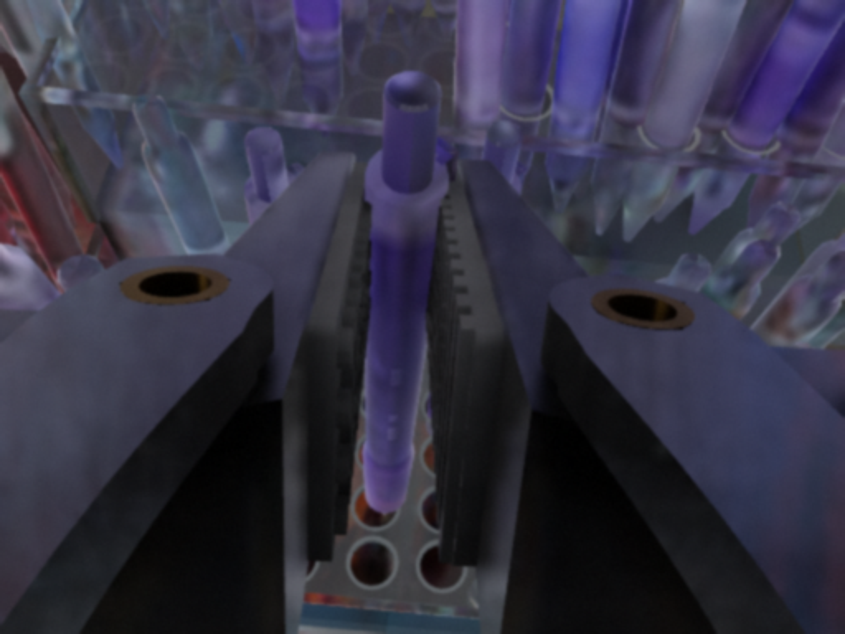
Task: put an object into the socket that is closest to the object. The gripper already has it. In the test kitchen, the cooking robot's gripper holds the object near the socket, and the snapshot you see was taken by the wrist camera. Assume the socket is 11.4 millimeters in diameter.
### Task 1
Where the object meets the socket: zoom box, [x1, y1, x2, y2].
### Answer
[310, 450, 480, 620]
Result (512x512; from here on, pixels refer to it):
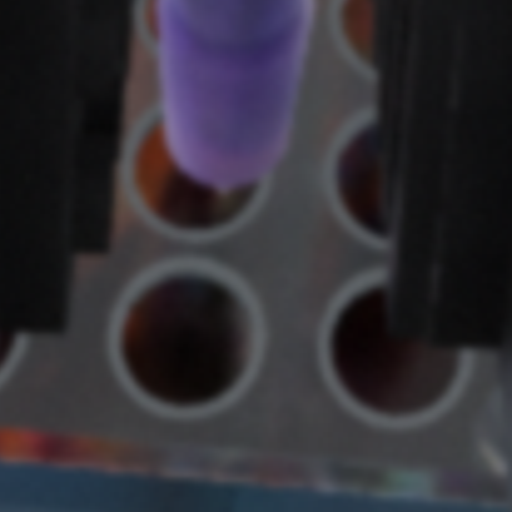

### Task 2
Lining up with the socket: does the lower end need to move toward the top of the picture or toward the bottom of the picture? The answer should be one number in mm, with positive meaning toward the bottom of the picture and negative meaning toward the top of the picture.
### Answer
-2.5

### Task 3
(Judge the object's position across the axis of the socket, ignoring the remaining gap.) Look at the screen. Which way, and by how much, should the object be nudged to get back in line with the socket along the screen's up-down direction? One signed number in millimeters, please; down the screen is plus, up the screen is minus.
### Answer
-2.5 mm

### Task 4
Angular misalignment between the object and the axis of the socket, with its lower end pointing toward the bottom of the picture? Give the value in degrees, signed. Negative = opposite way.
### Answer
2

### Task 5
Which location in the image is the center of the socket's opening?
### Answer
(197, 164)

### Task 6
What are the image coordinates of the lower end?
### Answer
(223, 183)

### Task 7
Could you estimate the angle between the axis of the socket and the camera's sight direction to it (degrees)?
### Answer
15

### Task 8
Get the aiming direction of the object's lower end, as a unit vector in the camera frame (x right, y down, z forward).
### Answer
[-0.06, 0.52, 0.85]

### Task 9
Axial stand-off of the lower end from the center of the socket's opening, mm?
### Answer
Can't tell exactly from nearly end-on: roughly 0 to 17 mm. A side view would help.

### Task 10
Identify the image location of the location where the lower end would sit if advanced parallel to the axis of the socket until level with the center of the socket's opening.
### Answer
(222, 192)
